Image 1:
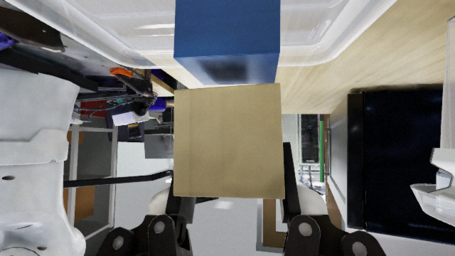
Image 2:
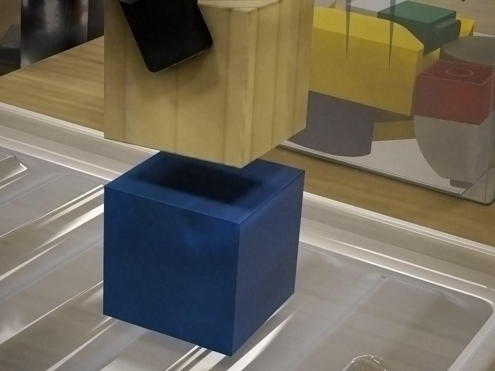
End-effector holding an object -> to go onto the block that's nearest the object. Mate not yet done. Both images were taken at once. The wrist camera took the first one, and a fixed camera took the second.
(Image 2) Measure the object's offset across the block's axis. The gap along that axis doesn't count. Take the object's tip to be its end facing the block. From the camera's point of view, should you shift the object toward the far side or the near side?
The near side

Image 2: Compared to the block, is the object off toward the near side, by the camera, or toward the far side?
Toward the far side, 1 mm.

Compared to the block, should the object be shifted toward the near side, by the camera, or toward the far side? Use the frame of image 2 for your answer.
Toward the near side, 1 mm.

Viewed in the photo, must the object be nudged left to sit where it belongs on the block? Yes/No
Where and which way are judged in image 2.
No

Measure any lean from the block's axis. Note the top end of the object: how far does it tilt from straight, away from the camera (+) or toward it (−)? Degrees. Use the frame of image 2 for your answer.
3°

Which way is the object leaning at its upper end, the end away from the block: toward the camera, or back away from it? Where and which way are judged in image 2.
Back away from it

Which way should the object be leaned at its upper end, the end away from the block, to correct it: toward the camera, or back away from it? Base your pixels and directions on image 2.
Toward the camera
